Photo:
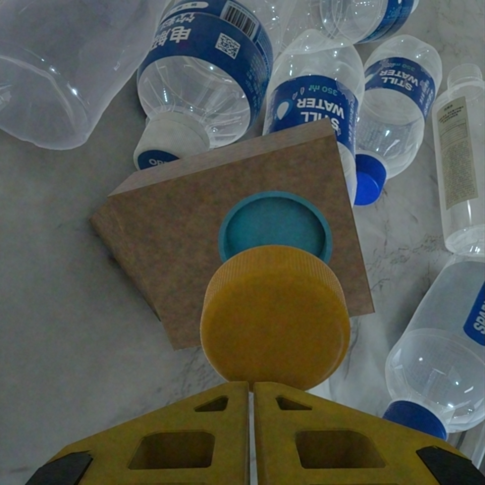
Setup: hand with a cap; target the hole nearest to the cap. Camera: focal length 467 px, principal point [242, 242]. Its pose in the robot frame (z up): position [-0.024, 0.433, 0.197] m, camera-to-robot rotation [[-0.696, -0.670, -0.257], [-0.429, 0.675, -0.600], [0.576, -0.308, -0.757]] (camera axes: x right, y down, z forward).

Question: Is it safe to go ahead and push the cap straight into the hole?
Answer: Not yet. Tilt the cap's rear end 3.2° to the left, pivoting on its leading end. Move the cap 1.2 mm to the left and 7.3 mm away from the viewer. Then push it straight in.
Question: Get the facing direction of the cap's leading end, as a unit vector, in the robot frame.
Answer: [0.00, -0.84, -0.54]
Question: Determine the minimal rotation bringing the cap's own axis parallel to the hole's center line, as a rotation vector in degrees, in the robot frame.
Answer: [-3, 1, -1]
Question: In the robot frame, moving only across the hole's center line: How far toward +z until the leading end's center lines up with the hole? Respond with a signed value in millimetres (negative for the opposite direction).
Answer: -5.3
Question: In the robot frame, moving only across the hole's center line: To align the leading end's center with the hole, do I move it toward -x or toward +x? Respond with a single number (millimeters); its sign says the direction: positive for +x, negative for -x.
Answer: -4.1
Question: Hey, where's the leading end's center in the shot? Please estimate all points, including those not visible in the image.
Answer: [273, 308]
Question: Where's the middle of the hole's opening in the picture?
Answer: [274, 245]
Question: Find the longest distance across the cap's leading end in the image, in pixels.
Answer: 140 px
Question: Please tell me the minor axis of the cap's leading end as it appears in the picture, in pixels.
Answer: 119 px
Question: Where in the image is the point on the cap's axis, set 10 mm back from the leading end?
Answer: [274, 334]
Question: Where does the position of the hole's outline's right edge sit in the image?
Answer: [326, 249]
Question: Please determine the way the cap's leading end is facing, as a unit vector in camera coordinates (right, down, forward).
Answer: [0.05, -0.40, 0.91]
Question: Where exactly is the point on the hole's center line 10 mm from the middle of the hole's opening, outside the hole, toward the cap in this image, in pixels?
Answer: [273, 259]
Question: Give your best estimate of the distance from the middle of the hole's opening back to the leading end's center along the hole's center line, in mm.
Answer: 47.6 mm
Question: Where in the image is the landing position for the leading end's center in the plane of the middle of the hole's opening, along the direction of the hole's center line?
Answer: [280, 224]
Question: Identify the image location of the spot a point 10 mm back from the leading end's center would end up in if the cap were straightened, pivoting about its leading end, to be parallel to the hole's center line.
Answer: [271, 335]
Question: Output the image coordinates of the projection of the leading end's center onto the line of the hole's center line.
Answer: [266, 335]
